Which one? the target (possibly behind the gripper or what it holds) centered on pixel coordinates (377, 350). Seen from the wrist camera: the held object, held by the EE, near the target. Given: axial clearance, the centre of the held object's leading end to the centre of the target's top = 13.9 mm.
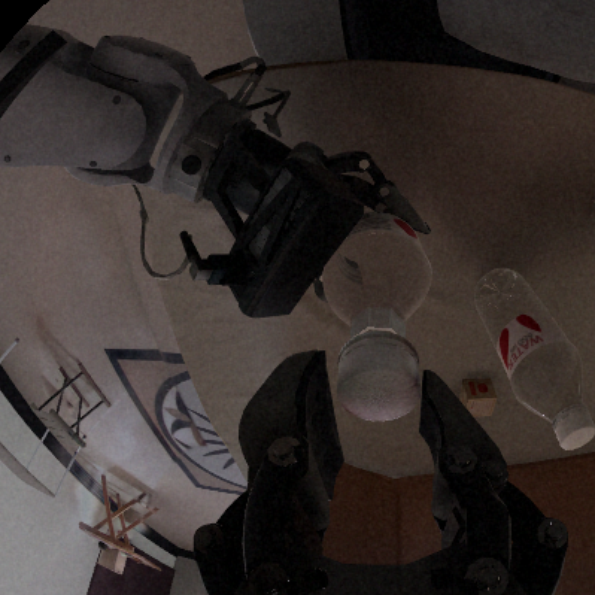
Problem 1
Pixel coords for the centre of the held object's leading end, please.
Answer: (378, 362)

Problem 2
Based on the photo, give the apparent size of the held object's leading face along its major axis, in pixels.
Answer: 80

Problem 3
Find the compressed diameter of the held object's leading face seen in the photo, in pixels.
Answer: 58

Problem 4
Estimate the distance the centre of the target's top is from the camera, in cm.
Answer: 14.9 cm

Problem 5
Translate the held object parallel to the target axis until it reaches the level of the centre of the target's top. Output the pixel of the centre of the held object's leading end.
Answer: (378, 342)

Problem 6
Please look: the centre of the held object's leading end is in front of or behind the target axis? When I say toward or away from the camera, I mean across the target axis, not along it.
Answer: In front

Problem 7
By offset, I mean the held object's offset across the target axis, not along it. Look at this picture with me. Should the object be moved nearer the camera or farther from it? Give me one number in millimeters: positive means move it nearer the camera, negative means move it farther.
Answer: -4.9 mm

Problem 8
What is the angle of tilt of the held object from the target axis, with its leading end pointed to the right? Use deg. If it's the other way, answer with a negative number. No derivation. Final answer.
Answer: -0.4

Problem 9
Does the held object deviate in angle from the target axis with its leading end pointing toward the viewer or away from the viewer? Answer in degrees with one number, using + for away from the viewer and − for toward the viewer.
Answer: -1.9

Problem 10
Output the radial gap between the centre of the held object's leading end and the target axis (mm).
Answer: 4.9
